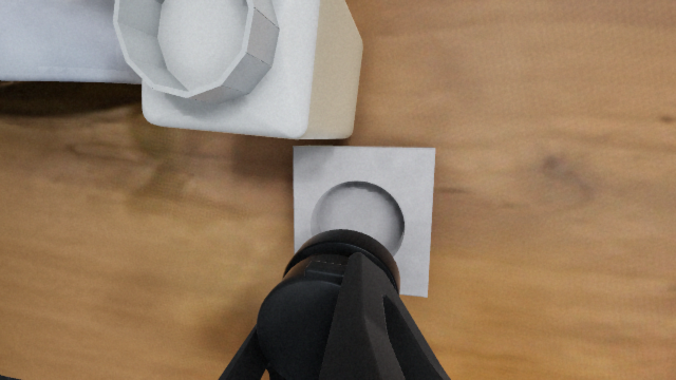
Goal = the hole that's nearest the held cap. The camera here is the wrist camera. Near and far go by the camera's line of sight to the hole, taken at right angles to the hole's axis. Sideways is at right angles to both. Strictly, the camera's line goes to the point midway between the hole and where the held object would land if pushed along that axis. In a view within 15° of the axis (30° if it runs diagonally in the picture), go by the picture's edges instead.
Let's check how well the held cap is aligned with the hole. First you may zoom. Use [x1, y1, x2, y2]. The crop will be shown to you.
[200, 90, 460, 350]
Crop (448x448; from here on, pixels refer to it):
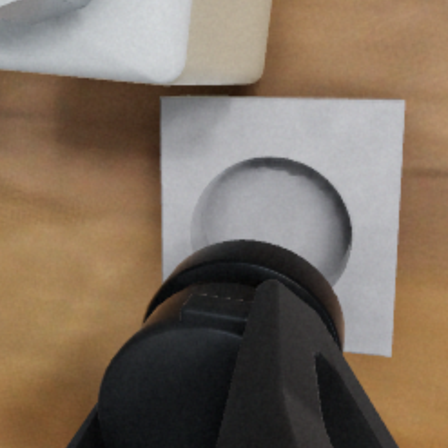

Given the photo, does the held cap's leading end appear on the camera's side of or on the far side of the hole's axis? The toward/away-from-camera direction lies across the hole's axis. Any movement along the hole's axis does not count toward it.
far side

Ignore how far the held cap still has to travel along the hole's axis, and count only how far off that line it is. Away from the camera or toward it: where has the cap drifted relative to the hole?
Away from it

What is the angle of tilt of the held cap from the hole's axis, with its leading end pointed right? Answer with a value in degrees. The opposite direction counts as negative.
-4

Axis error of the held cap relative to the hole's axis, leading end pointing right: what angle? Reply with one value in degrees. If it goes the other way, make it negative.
-4

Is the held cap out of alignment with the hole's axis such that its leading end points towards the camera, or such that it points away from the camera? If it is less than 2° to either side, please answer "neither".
towards

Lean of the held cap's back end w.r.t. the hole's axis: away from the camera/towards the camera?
away

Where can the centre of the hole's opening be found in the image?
[268, 236]

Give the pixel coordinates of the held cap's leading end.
[248, 325]

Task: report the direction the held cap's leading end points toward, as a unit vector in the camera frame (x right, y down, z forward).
[0.19, -0.26, 0.95]

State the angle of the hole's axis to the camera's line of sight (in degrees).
18

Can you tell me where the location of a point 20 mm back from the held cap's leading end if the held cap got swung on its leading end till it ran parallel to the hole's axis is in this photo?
[229, 367]

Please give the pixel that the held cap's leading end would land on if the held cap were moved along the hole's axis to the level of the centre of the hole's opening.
[267, 282]

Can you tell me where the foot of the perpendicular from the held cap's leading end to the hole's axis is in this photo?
[249, 269]
